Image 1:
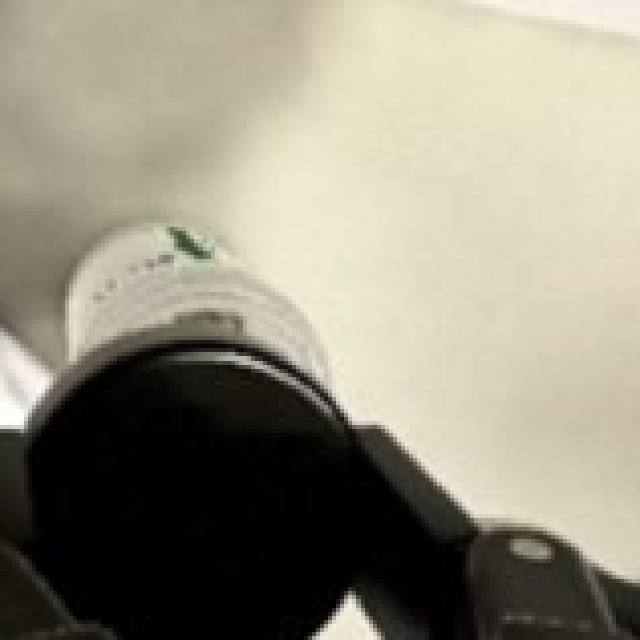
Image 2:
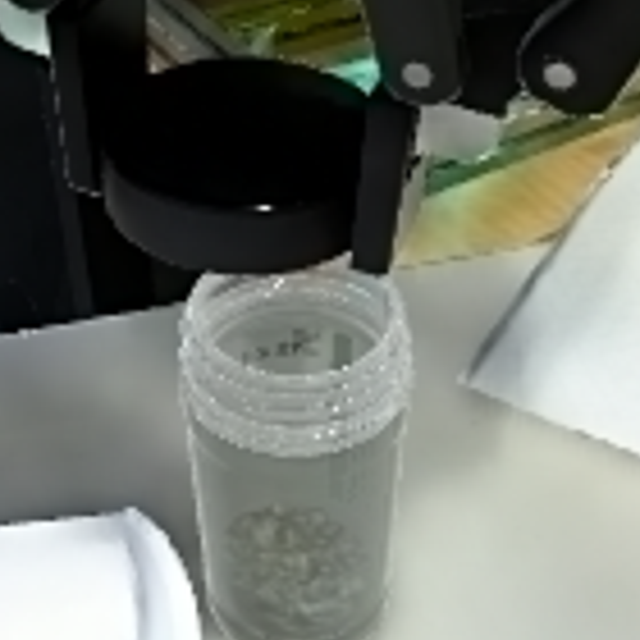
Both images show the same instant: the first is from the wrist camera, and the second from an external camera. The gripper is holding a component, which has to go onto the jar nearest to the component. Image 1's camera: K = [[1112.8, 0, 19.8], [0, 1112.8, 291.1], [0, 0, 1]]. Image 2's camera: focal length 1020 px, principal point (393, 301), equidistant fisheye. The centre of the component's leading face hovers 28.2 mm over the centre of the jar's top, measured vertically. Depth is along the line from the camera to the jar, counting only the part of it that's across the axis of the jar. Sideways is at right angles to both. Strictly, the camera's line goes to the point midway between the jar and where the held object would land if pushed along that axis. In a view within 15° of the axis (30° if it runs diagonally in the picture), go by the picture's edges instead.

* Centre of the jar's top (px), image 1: (210, 415)
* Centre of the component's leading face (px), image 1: (180, 487)
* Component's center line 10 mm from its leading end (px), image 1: (191, 511)
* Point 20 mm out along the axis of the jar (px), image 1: (228, 450)
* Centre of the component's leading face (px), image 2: (246, 185)
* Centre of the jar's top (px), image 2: (295, 305)
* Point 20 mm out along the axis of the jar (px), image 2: (296, 222)
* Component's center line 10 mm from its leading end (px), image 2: (247, 137)
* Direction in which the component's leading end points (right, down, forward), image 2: [-0.11, 0.75, 0.66]
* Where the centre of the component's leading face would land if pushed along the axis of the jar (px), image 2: (249, 306)
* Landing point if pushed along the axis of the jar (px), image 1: (161, 433)
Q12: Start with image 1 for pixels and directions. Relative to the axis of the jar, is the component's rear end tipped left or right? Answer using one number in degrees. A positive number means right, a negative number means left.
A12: 2.4
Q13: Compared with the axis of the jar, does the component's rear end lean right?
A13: Yes
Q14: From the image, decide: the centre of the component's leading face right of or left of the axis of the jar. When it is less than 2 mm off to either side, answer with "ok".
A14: Left
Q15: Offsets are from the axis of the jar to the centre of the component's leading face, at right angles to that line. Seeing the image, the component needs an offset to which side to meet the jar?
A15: The right
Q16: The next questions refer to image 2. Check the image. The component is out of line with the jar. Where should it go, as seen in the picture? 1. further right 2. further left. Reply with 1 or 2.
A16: 1
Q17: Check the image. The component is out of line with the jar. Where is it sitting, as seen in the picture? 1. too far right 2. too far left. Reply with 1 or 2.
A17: 2
